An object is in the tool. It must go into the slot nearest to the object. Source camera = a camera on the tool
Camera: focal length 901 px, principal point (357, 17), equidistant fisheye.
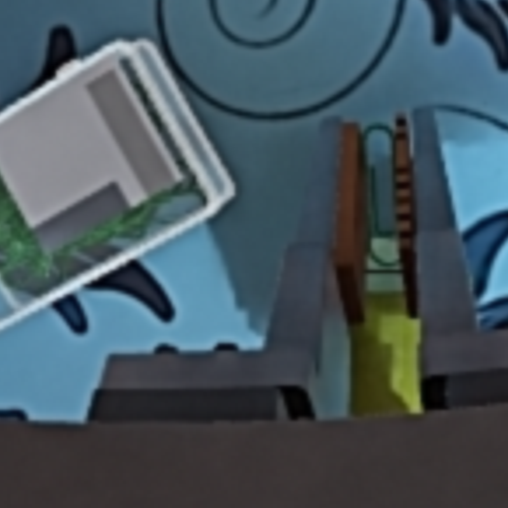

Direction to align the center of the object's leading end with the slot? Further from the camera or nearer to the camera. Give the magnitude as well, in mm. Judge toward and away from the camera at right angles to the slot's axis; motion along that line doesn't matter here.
Hard to tell from this view: probably between 7.0 mm nearer and 5.0 mm further. I'd look again from closer, or from another side.
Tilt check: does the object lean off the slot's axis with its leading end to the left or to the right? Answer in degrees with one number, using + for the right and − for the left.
3
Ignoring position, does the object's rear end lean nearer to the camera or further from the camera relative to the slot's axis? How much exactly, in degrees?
8° nearer
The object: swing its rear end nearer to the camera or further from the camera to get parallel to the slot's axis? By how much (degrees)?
8° further
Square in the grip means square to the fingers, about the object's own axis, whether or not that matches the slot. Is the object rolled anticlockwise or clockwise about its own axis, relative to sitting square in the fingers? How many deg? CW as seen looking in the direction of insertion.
Can't tell exactly from this view: somewhere between 31° clockwise and 9° anticlockwise. A closer look or another angle would help.
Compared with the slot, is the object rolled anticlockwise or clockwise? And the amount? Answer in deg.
Unclear from this view: somewhere between 17° clockwise and 22° anticlockwise. I'd look again from closer, or from another side.
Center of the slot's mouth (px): (379, 271)
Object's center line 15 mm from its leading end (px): (384, 195)
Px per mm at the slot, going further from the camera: 1.3
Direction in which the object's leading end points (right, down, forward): [0.06, 0.99, 0.13]
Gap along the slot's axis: 1.4 mm
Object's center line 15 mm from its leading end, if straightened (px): (389, 192)
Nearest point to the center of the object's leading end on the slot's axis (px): (379, 264)
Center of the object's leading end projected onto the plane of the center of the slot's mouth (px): (388, 274)
